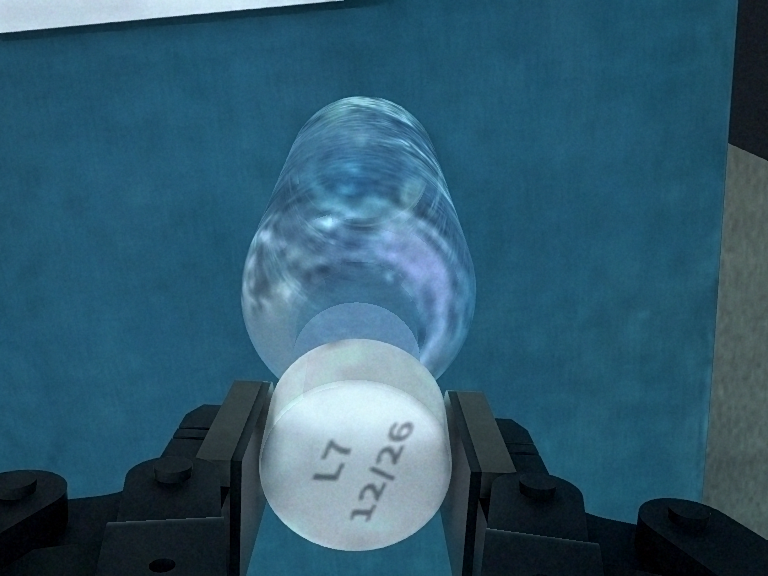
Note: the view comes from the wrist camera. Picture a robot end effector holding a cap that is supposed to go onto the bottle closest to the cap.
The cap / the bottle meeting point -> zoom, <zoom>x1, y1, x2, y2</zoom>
<zoom>200, 256, 520, 576</zoom>
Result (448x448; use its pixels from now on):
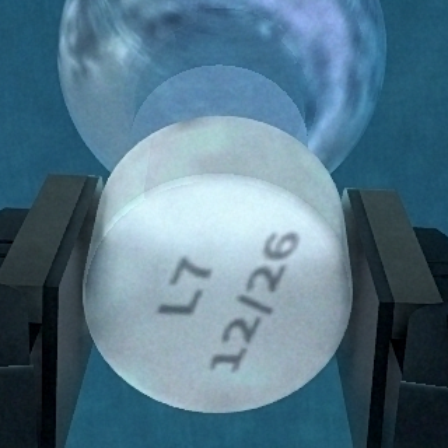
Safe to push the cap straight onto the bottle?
No. Shift the cap 1.9 mm toward the viewer. Then slide it straight on.
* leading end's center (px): [220, 229]
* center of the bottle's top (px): [219, 148]
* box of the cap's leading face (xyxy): [96, 114, 344, 336]
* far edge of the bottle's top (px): [218, 228]
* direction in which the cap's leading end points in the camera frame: [-0.02, -0.32, 0.95]
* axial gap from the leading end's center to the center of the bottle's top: 20.5 mm
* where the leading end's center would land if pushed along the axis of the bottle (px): [221, 160]
